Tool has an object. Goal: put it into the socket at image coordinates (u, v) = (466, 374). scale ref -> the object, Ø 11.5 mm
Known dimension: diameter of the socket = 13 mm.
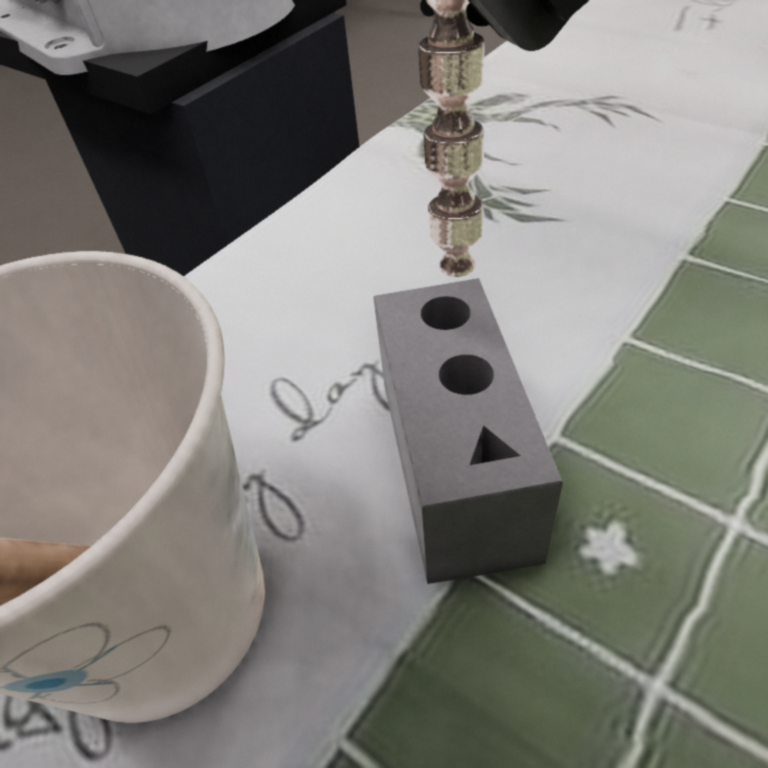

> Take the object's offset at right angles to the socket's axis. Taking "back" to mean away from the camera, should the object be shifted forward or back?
forward
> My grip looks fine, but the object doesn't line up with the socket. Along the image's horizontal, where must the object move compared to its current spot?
To the right of it.
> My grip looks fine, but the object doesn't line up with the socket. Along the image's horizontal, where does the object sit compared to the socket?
To the left of it.
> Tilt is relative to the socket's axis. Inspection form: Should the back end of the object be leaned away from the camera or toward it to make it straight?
The back end should be leaned 4° toward the camera.
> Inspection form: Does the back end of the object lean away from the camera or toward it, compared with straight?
The back end leans 4° away from the camera.
